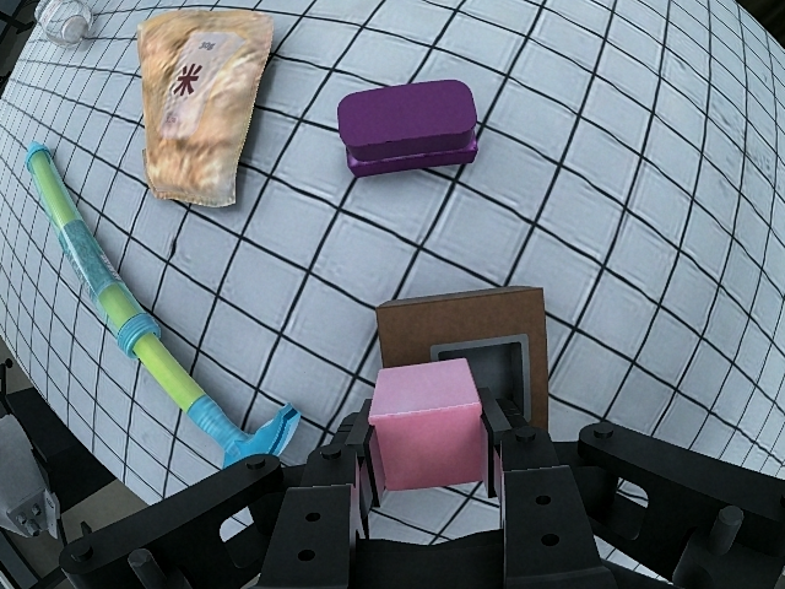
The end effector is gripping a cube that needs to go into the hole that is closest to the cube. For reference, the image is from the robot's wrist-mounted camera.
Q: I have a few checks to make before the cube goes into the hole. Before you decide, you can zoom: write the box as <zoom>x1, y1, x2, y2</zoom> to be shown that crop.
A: <zoom>260, 160, 620, 520</zoom>
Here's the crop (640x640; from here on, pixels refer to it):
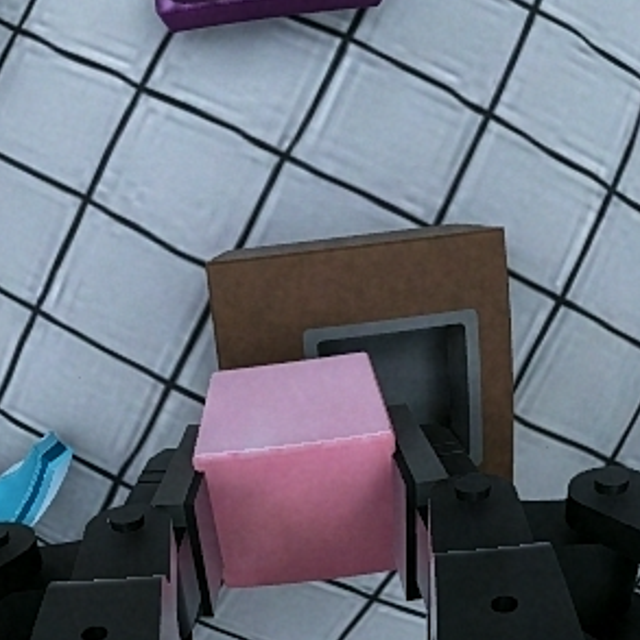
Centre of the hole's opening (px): (397, 402)
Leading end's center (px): (298, 425)
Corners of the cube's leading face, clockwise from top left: (210, 370), (367, 349), (378, 472), (236, 490)
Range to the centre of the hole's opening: 13.9 cm
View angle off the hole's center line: 21 degrees
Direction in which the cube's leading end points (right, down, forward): [0.06, -0.24, 0.97]
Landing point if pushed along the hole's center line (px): (298, 416)
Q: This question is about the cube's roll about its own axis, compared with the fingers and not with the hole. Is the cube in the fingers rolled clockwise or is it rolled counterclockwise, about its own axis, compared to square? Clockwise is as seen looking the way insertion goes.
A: Counterclockwise
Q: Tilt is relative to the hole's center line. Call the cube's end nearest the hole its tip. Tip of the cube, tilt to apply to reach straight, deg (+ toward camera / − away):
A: -11°
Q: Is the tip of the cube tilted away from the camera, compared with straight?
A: No
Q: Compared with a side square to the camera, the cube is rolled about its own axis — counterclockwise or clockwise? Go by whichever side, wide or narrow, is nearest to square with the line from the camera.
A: Counterclockwise
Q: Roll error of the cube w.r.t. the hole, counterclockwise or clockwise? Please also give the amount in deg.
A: 2 degrees counterclockwise
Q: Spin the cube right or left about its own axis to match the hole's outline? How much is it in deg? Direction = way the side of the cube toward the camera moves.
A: 2 degrees right
